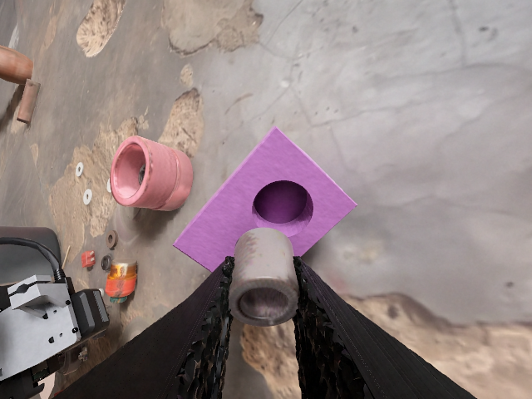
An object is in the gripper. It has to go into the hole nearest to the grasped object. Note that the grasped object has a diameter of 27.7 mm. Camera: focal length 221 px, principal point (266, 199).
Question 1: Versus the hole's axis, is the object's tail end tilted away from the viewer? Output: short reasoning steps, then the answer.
Leading end at (263, 250)
20 mm back along its center line: (263, 284)
If it were straight, that would be at (264, 277)
The difference has a component of 6.8 px away from the viewer
At about 2.08 px/mm, that's 6.8 / 2.08 = 3.3 mm
Its tail end leans asin(3.3 / 20) = 9° that way, so its leading end points toward the viewer
=> yes
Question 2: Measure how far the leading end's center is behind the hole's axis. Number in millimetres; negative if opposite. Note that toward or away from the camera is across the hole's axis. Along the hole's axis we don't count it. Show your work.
Leading end at (263, 250), hole at (282, 210)
Gap along the axis ≈ 14.7 mm
Pushed straight in, it lands at (263, 235)
Its miss has a component of 23.0 px away from the viewer
Scale that way ≈ 1.71 px/mm
Offset = 23.0 / 1.71 = 13.5 mm
=> 13.5
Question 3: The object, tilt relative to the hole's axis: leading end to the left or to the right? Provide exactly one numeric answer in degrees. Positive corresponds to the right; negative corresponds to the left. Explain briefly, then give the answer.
Leading end at (263, 250)
20 mm back along its center line: (263, 284)
If it were straight, that would be at (264, 277)
The difference has a component of 1.0 px to the left
At about 2.52 px/mm, that's 1.0 / 2.52 = 0.4 mm
Its tail end leans asin(0.4 / 20) = 1° that way, so its leading end points to the right
=> 1
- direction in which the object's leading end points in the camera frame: [-0.01, -0.48, 0.88]
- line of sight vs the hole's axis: 22°
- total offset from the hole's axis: 17.8 mm
